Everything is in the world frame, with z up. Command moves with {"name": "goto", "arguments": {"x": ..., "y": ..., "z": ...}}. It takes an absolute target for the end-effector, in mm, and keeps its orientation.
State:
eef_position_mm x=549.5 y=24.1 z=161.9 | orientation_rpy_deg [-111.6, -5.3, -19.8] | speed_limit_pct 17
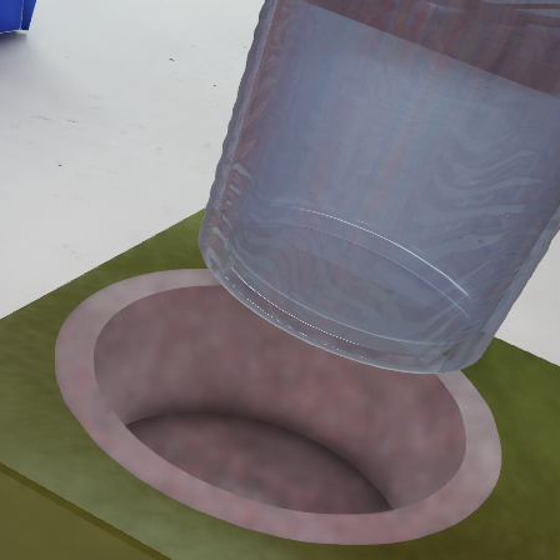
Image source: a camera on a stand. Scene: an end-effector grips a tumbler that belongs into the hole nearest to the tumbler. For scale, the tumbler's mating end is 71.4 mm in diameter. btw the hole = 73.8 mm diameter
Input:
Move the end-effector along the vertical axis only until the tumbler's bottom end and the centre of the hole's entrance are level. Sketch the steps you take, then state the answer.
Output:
Now at x=549.5 y=24.1 z=161.9
Move by x=0.0 y=0.0 z=-4.8
x: 549.5 + 0.0 = 549.5
y: 24.1 + 0.0 = 24.1
z: 161.9 - 4.8 = 157.1
=> {"name": "goto", "arguments": {"x": 549.5, "y": 24.1, "z": 157.1}}
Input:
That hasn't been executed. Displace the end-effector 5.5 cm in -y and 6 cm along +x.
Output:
{"name": "goto", "arguments": {"x": 609.5, "y": -30.9, "z": 161.9}}
